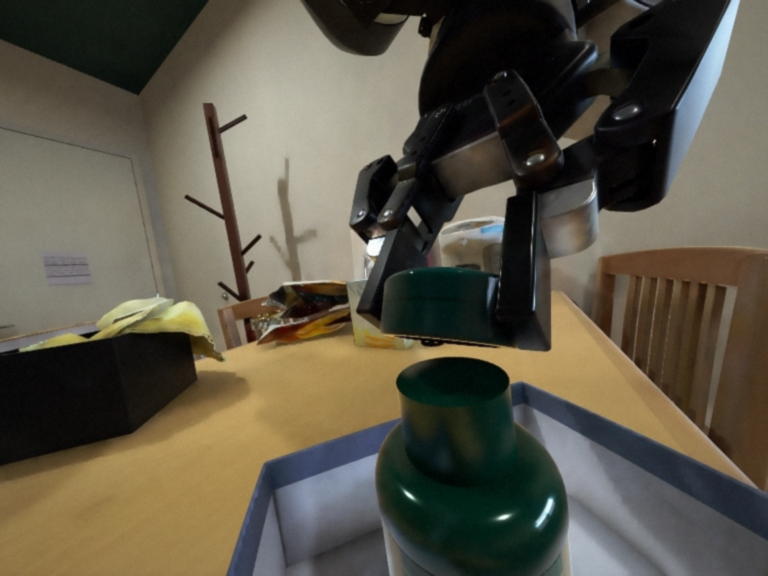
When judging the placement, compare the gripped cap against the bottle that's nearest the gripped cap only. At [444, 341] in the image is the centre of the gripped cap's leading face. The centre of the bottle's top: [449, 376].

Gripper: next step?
Tilt the gripped cap's top 10° left and 19° to the near side, pivoting on its lower end. Shift the gripped cap 5 mm to the near side. Then guide it straight on.

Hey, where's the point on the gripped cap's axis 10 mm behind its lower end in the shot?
[446, 309]

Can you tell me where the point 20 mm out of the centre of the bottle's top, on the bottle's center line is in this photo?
[440, 308]

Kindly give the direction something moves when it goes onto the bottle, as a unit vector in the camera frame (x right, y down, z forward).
[0.14, 0.99, 0.07]

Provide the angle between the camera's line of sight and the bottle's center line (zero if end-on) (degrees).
65°

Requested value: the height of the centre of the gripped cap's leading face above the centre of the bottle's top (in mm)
9 mm

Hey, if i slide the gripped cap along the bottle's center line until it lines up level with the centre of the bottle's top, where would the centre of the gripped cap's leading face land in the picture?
[447, 369]
